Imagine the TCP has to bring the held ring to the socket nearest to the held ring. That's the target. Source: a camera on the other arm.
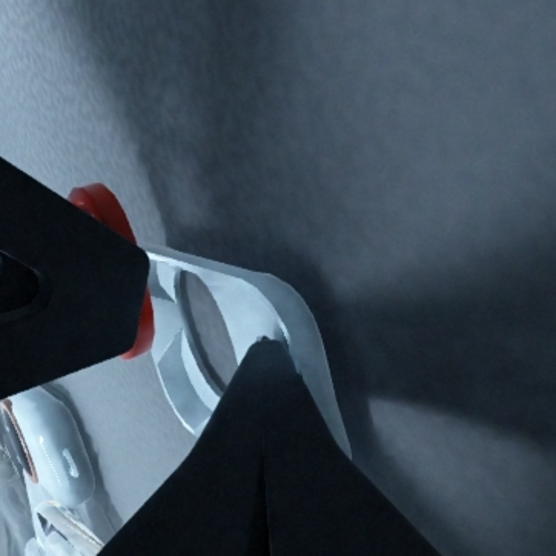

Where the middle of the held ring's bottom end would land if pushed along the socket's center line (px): (154, 252)
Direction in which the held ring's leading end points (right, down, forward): [0.81, -0.25, 0.52]
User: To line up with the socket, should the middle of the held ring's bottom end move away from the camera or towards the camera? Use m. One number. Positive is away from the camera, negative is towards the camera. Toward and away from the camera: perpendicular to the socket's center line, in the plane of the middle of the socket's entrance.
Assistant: -0.0044
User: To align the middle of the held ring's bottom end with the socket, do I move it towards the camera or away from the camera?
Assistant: Towards
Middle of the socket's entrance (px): (217, 367)
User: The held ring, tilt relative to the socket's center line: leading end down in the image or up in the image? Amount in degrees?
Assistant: 3.8° down
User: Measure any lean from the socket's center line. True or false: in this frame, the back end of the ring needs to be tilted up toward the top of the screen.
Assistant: False
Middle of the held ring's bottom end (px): (120, 267)
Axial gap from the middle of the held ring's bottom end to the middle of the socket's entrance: 0.0061 m
